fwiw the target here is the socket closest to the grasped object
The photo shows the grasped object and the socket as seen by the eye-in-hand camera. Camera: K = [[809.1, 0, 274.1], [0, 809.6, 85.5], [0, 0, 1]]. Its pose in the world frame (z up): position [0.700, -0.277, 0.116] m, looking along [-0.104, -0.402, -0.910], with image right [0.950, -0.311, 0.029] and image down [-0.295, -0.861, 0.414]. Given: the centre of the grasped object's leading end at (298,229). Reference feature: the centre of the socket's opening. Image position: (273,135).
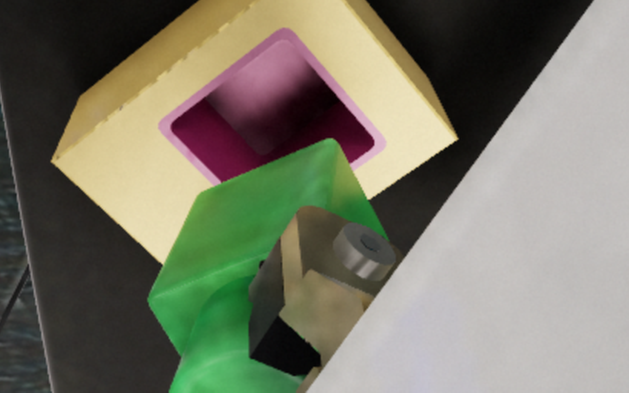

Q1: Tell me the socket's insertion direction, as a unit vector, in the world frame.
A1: [0.00, 0.00, -1.00]
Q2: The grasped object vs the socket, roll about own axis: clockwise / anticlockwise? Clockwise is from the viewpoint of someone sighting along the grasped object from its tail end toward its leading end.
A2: clockwise
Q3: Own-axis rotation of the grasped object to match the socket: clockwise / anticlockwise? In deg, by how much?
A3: anticlockwise, 11°
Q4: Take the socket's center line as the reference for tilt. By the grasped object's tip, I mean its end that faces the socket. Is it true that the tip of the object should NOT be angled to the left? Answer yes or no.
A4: no
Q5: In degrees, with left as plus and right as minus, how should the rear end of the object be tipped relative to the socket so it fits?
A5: -9°
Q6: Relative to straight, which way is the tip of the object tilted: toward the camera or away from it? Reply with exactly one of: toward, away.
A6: away
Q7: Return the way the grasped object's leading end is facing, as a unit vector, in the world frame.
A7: [0.13, -0.14, -0.98]
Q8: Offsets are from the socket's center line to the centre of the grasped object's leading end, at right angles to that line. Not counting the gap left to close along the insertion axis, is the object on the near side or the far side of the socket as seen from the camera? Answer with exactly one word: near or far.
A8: far
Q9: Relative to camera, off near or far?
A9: Far
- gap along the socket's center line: 30.8 mm
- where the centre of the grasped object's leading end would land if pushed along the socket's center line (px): (291,153)
